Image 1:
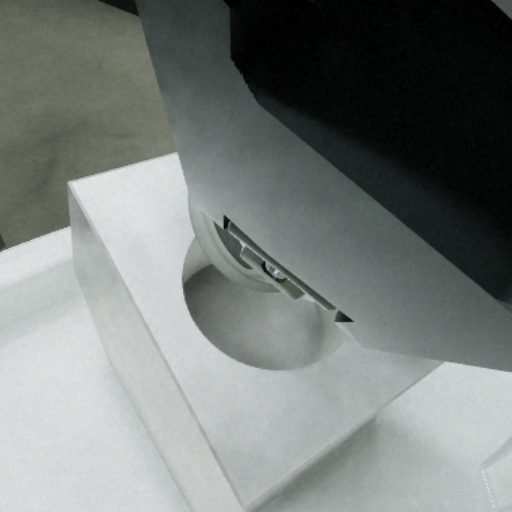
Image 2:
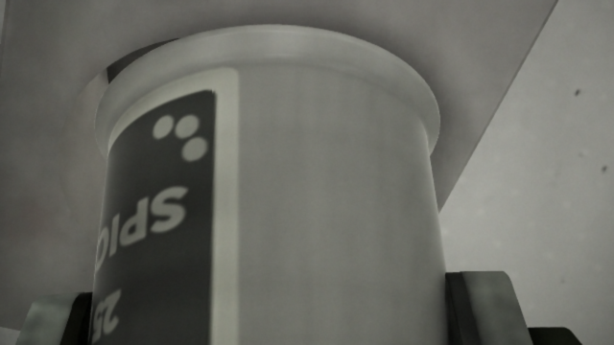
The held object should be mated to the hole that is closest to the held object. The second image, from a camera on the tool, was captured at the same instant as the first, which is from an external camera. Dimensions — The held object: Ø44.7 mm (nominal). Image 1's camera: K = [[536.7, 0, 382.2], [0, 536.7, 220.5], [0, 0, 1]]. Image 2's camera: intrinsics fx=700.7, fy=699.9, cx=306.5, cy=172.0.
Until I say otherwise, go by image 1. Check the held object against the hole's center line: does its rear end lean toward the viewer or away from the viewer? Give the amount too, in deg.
Toward, 6°
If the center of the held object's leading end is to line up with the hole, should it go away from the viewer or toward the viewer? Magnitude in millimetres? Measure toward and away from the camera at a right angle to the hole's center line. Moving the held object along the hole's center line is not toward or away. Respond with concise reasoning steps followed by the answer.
Image 1: leading end at (266, 207), hole at (278, 279)
Image 2: leading end at (269, 129), hole at (216, 181)
Let g be the gap along the axis, d the offset away from image 1's camera, and s the offset to the right in image 1
s ≈ -11.9 mm
In image 1 it looks 14.1 mm out along the axis: 0.47 g + 0.88 d + 0.08 s = 14.1
In image 2 it looks -7.7 mm out along the axis: 0.57 g - 0.34 d + 0.75 s = -7.7
Solving: g = 9.4 mm, d = 12.1 mm
Answer: Toward, 12.1 mm
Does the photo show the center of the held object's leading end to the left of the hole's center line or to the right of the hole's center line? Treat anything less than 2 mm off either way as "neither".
Left
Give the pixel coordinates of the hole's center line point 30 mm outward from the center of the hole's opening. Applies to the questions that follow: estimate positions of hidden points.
(313, 225)
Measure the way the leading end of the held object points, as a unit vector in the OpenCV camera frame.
[-0.71, 0.16, 0.69]
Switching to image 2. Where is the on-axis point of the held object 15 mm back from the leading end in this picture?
(271, 230)
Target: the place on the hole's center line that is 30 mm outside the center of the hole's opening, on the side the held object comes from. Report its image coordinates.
(199, 321)
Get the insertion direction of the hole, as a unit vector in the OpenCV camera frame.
[-0.04, -0.55, 0.83]
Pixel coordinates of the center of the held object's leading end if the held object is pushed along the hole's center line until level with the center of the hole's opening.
(269, 97)
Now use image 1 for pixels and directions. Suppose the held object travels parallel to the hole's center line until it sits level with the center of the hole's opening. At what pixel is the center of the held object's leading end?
(257, 224)
